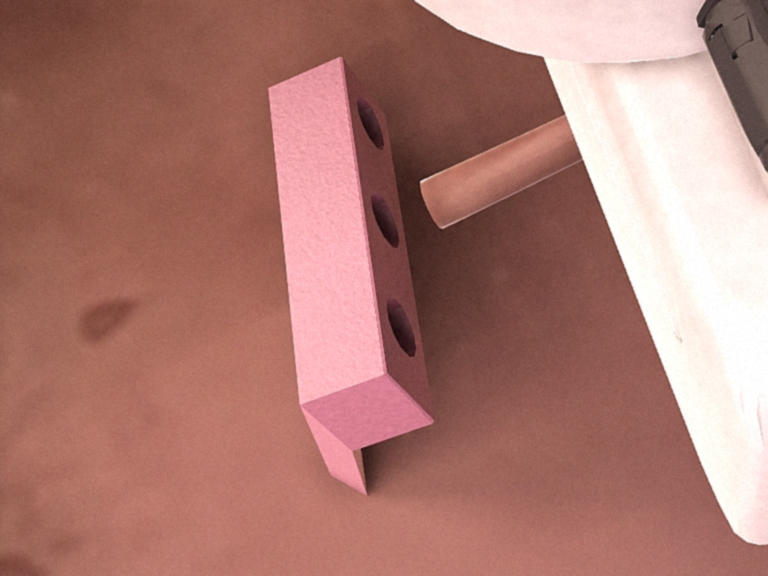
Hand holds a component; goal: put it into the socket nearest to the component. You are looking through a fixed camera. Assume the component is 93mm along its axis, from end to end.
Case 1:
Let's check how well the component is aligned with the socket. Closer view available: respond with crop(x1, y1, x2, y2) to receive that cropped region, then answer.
crop(330, 40, 670, 380)
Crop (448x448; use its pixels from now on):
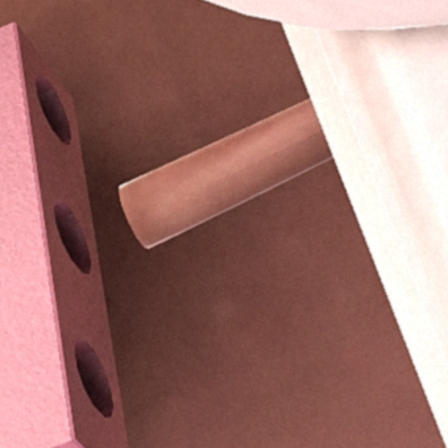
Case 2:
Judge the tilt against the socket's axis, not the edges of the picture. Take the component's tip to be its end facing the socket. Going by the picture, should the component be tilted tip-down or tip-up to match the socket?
tip-up
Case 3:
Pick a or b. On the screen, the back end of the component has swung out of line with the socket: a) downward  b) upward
b
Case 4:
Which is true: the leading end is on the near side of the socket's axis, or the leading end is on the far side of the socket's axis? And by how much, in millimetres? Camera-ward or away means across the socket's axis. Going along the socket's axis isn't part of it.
far side, 0.5 mm
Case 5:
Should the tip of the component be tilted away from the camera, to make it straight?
Yes
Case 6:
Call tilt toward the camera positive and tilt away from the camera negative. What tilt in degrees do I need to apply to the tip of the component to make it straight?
-2°
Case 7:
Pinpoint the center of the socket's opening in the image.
(72, 236)
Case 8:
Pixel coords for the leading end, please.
(133, 217)
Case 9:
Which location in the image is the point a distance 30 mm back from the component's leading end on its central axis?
(294, 146)
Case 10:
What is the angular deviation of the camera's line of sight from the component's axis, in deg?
78 degrees
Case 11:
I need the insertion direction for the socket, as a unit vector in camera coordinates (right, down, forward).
[-0.89, 0.34, 0.29]
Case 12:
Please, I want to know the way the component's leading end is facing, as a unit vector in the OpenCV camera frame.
[-0.89, 0.38, 0.25]
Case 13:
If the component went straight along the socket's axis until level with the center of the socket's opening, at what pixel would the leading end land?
(75, 240)
